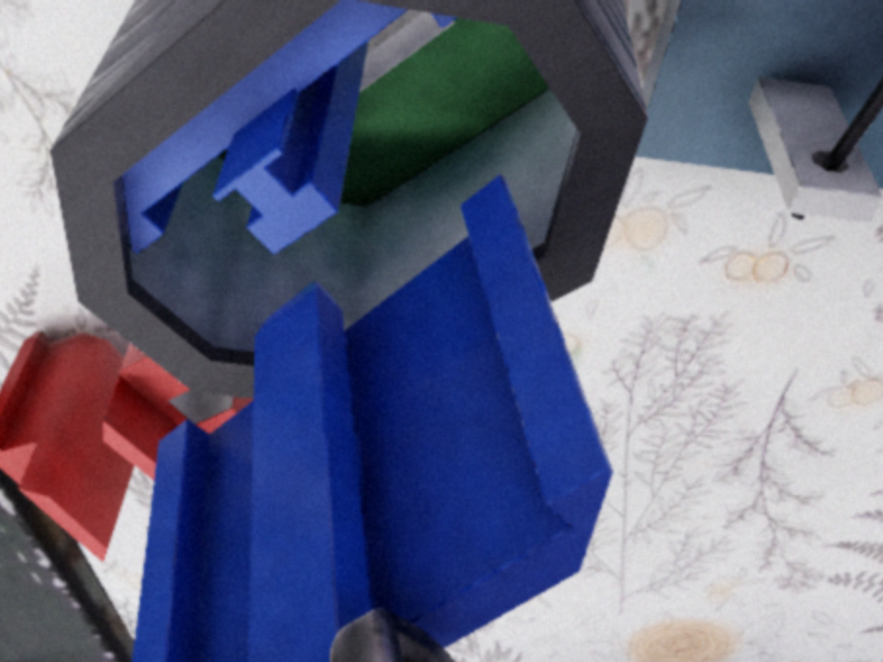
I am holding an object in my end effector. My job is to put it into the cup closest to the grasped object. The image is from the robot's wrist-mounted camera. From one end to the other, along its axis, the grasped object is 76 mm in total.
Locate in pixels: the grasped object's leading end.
(327, 331)
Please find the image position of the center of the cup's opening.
(334, 220)
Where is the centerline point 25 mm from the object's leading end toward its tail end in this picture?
(335, 437)
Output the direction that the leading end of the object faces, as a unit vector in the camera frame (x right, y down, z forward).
[-0.13, -0.70, 0.70]
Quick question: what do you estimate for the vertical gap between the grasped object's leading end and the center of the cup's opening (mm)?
13
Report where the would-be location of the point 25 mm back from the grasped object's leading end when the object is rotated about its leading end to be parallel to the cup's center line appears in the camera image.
(308, 448)
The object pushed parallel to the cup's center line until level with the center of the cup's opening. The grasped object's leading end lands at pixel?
(336, 278)
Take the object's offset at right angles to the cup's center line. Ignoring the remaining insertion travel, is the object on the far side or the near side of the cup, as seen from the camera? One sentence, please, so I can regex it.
It is on the far side.
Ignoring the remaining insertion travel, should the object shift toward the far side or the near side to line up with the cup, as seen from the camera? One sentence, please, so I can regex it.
It should shift toward the near side.
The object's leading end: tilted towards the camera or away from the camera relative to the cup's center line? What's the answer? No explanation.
Away
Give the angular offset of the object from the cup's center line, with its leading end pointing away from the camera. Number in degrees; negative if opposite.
6
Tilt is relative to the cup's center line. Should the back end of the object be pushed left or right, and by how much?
Left, 8°
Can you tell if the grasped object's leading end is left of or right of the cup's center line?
Right
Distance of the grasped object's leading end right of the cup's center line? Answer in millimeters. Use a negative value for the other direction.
2
